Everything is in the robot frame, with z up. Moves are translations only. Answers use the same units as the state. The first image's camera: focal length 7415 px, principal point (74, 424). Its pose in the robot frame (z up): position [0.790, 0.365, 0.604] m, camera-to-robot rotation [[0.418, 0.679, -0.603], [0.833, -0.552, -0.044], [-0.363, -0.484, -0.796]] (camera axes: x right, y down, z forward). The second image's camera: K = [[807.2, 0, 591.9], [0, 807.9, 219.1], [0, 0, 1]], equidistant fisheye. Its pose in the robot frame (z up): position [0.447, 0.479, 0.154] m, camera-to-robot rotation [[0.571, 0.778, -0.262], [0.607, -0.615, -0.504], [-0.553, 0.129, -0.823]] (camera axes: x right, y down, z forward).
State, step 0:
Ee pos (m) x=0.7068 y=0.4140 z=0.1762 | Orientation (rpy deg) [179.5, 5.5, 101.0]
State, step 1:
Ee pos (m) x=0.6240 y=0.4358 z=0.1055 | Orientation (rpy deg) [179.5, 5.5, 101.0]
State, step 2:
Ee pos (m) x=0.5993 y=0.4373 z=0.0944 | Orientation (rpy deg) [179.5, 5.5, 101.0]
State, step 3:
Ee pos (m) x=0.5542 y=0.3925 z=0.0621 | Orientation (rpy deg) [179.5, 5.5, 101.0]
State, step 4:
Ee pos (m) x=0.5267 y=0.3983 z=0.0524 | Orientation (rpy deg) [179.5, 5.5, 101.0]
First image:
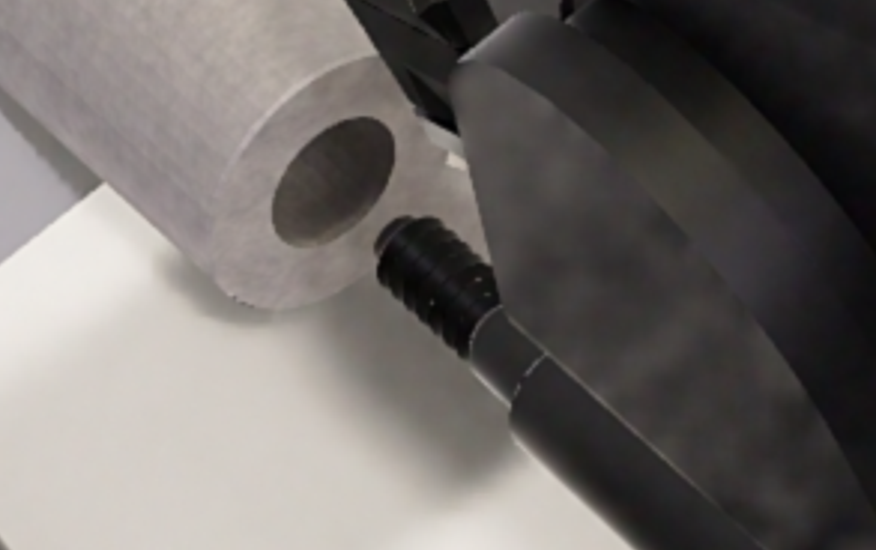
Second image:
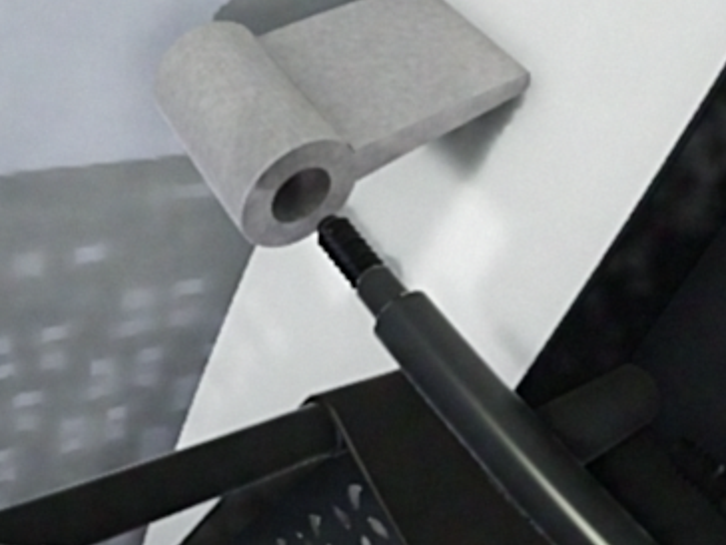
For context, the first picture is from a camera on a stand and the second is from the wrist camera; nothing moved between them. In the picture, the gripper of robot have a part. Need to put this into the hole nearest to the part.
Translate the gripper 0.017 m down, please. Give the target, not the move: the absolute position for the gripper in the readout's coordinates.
x=0.5267 y=0.3983 z=0.0354
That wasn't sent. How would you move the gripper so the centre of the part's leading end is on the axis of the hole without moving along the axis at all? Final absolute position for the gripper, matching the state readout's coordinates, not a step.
x=0.5267 y=0.3983 z=0.0530
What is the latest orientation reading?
[179.5, 5.5, 101.0]
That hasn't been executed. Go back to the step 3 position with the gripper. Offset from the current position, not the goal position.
x=0.0275 y=-0.0058 z=0.0097
